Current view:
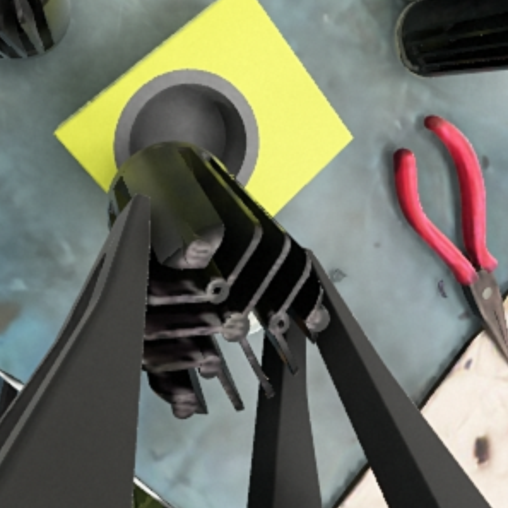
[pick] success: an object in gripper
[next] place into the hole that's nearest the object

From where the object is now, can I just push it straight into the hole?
No. Swing the object's tail end 2° right and 6° up in the image, pivoting on its leading end. Move the object 10.2 mm right and 21.6 mm up in the image. Then slide it straight in.
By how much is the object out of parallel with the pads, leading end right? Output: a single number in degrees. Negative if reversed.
0
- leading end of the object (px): [171, 203]
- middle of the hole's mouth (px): [190, 144]
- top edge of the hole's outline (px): [190, 83]
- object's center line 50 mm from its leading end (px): [205, 268]
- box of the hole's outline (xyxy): [128, 83, 246, 205]
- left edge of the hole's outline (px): [128, 146]
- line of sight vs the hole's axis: 17°
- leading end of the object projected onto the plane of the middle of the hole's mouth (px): [166, 197]
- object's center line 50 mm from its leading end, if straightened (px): [212, 250]
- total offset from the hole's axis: 23.8 mm
